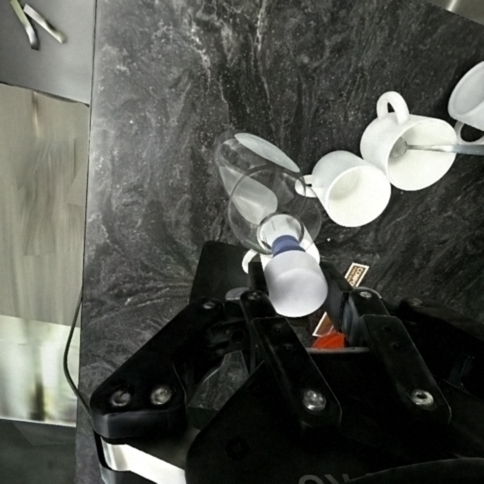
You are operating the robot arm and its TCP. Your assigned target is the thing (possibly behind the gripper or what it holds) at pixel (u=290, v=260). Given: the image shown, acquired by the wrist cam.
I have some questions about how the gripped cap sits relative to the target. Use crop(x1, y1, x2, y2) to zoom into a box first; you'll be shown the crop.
crop(230, 220, 330, 320)
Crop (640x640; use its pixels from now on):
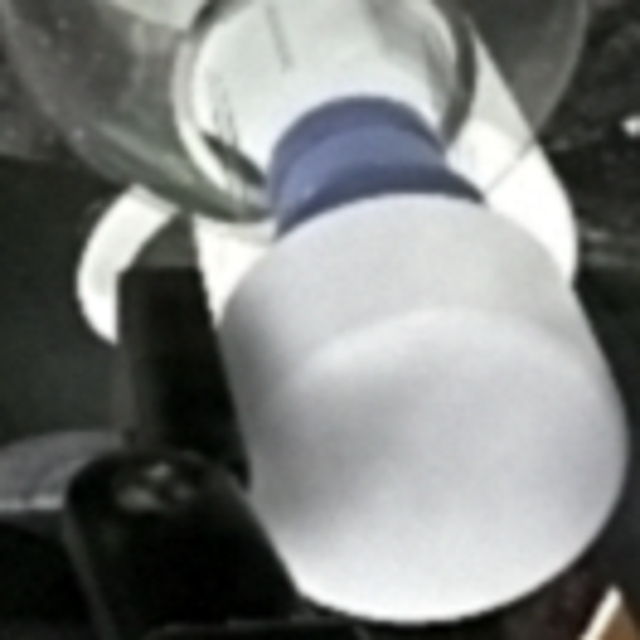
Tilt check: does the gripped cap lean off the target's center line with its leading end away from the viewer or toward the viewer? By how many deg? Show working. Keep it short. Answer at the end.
If it were straight, the gripped cap would be seen about 38° from end-on
It's seen about 38° from end-on
Its tail end leans 38 - 38 = 0°
=> 0 deg
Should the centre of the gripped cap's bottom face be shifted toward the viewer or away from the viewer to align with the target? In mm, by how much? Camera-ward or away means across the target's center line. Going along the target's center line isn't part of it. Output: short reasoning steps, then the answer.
Leading end at (394, 350), target at (385, 261)
Gap along the axis ≈ 8.4 mm
Pushed straight on, it lands at (377, 295)
Its miss has a component of 29.8 px away from the viewer
Scale that way ≈ 9.1 px/mm
Offset = 29.8 / 9.1 = 3.3 mm
=> toward, 3.3 mm
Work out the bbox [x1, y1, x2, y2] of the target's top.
[271, 161, 500, 354]
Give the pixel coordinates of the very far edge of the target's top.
(413, 350)
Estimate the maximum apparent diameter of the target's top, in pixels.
232 px
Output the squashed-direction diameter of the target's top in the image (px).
189 px
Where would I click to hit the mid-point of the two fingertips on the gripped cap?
(393, 363)
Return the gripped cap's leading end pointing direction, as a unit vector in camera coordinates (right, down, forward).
[-0.05, -0.49, 0.87]
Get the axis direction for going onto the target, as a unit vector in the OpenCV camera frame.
[-0.04, -0.50, 0.87]
